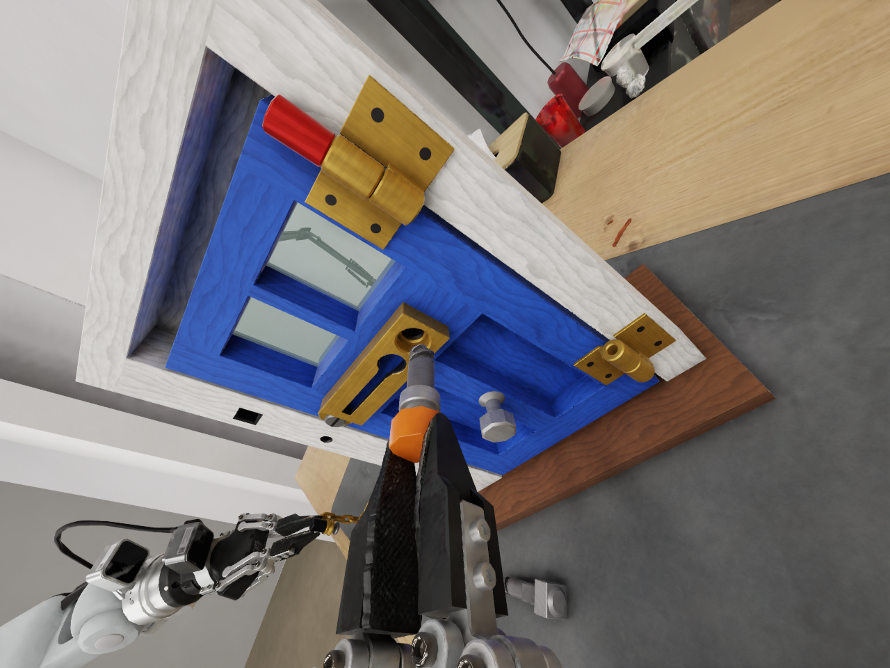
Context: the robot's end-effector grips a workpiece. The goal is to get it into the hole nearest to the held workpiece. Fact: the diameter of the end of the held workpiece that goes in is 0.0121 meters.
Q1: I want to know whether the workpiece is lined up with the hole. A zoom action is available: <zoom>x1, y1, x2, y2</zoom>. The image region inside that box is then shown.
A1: <zoom>370, 290, 540, 460</zoom>
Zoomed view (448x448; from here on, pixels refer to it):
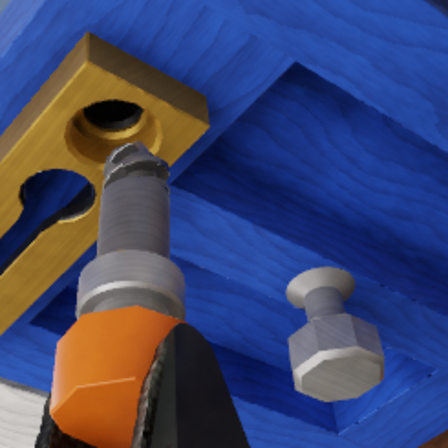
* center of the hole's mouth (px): (113,135)
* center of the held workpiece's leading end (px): (137,144)
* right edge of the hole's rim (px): (158,134)
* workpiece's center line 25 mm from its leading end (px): (133,250)
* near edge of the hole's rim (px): (112,101)
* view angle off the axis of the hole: 43°
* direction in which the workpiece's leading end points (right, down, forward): [-0.02, -0.68, 0.74]
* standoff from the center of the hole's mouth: 12.2 mm
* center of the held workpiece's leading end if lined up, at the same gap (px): (114,178)
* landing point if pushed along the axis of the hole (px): (136,101)

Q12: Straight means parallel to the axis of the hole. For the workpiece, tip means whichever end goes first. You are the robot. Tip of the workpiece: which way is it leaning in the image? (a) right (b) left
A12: a

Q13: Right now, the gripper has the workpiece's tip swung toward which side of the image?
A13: Right

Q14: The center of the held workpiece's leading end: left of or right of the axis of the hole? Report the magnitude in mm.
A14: 4.6 mm right

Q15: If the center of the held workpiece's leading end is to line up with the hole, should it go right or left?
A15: left

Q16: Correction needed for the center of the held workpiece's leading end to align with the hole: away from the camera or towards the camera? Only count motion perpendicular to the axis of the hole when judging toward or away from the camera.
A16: away

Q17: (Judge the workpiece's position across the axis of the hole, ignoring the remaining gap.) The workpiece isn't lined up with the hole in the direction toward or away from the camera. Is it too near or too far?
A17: Too near
